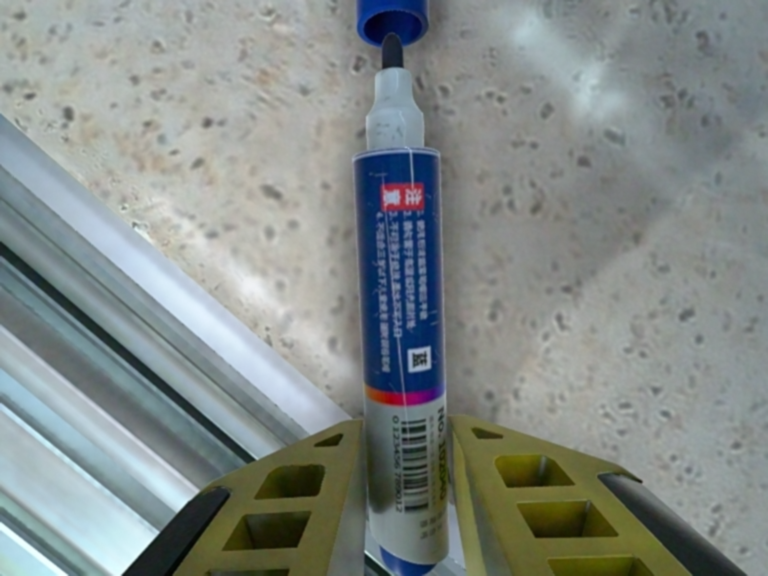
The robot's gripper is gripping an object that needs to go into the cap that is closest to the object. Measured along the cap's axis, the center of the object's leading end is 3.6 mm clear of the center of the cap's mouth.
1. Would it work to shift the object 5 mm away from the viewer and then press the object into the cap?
No. Swing the object's back end 2.5° toward the viewer, pivoting on its leading end. Then make that move, and push it straight in.

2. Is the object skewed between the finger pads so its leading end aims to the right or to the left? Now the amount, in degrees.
1.1° right
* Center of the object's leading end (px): [391, 33]
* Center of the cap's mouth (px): [392, 29]
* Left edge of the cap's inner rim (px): [363, 31]
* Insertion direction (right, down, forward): [-0.03, -0.99, -0.11]
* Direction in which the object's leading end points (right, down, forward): [-0.04, -0.99, -0.15]
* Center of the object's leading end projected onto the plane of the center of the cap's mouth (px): [391, 14]
